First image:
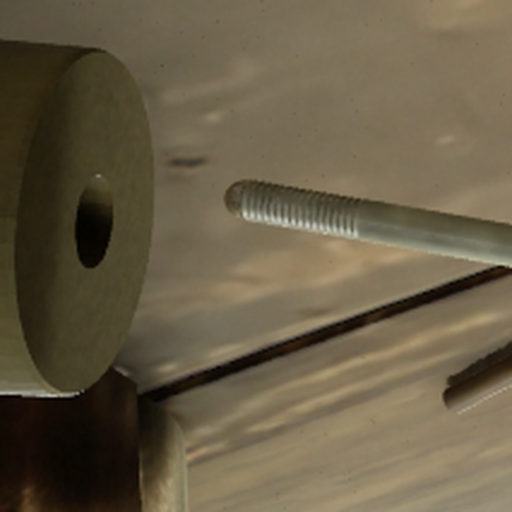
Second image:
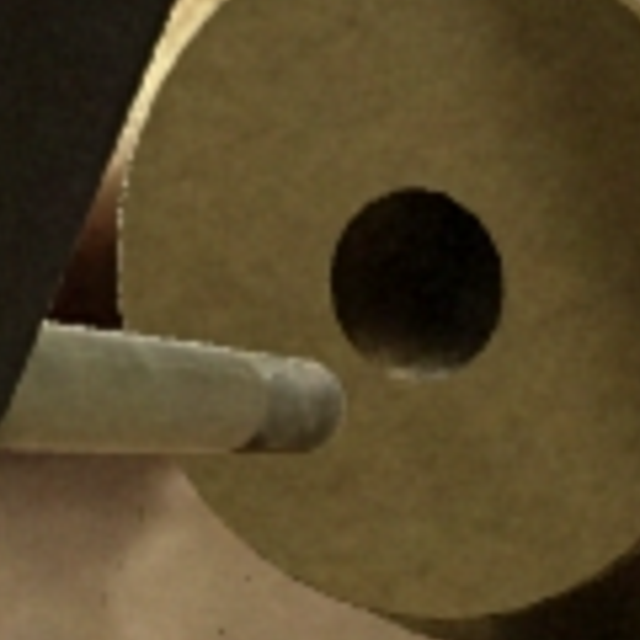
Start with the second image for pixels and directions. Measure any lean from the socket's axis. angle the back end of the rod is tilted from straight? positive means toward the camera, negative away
+12°
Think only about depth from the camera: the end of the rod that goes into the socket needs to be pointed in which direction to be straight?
Toward the camera
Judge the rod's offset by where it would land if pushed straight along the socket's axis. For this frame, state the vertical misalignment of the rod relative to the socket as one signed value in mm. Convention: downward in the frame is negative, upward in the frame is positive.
-4.1 mm
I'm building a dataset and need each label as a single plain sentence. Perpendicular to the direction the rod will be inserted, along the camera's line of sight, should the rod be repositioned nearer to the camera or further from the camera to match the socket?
It should be repositioned nearer to the camera.
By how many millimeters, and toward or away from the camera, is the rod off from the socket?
1.8 mm away from the camera.
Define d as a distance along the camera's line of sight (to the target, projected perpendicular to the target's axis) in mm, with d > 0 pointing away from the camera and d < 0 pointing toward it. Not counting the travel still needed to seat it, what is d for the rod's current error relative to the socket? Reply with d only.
1.8
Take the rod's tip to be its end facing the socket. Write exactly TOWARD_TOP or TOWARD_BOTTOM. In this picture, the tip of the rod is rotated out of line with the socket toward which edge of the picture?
TOWARD_BOTTOM
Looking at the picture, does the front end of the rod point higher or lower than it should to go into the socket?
lower
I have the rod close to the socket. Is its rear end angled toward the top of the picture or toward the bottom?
Top
